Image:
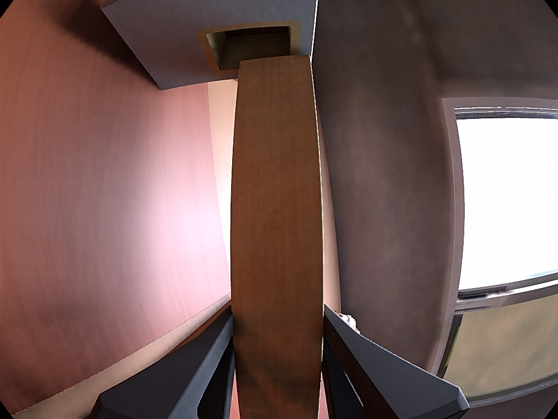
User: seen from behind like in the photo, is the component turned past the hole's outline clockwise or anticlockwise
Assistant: anticlockwise

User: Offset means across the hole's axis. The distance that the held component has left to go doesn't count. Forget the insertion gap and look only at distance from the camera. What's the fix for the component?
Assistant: Move it toward the camera.

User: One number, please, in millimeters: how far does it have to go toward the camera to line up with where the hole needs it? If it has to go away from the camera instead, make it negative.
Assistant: +17.1 mm

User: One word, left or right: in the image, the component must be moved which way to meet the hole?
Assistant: left

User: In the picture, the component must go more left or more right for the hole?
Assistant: More left

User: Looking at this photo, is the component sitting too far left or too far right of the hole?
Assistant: It's sitting too far right.

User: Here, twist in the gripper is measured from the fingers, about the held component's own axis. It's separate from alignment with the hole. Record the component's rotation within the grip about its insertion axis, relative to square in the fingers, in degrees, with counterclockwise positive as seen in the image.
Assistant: +8°

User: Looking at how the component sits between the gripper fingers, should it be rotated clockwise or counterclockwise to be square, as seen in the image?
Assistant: Clockwise

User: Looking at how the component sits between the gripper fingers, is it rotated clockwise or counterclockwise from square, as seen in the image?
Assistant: Counterclockwise
